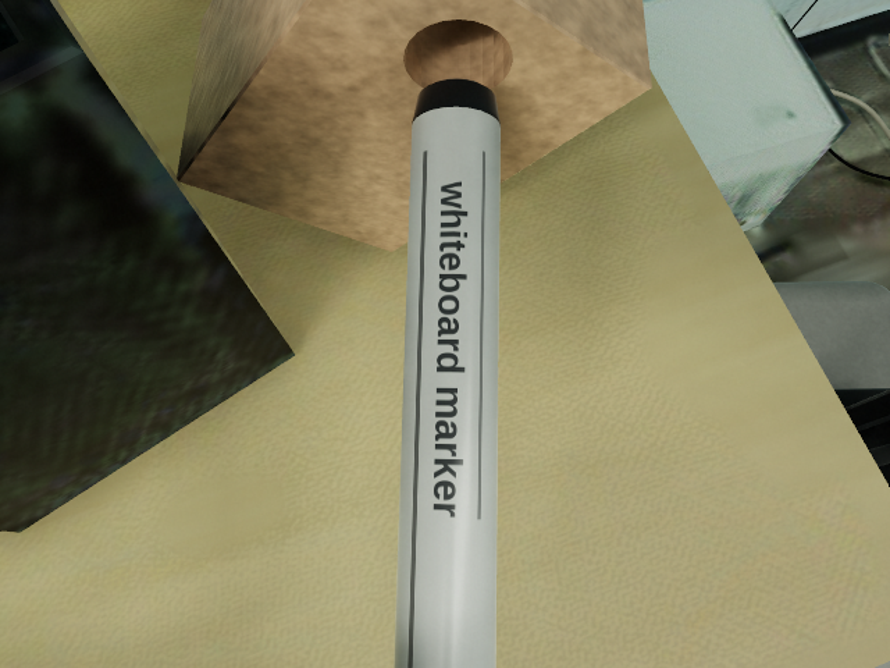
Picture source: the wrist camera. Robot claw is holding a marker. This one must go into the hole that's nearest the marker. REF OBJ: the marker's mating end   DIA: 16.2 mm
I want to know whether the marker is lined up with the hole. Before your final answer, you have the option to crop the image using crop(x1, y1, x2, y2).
crop(180, 0, 700, 520)
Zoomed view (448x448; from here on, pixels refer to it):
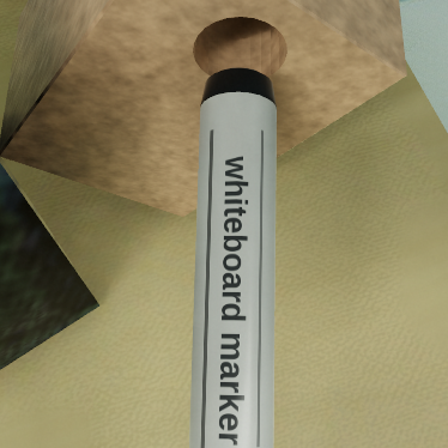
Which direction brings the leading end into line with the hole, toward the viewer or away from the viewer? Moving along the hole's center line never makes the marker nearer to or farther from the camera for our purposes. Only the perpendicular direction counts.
away
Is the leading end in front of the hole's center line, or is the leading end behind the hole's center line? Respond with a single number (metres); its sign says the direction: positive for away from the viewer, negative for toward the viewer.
-0.0018
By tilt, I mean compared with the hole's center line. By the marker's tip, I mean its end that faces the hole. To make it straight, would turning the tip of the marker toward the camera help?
No
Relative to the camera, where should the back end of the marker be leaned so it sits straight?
Toward the camera
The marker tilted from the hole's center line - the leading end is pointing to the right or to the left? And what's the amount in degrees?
right, 1°
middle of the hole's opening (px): x=240, y=52
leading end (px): x=238, y=82
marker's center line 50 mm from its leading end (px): x=234, y=314
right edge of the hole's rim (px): x=287, y=52
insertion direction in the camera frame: [0.01, -0.94, 0.33]
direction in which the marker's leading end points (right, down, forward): [0.02, -0.98, 0.18]
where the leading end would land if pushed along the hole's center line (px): x=239, y=46
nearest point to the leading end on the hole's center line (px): x=239, y=88
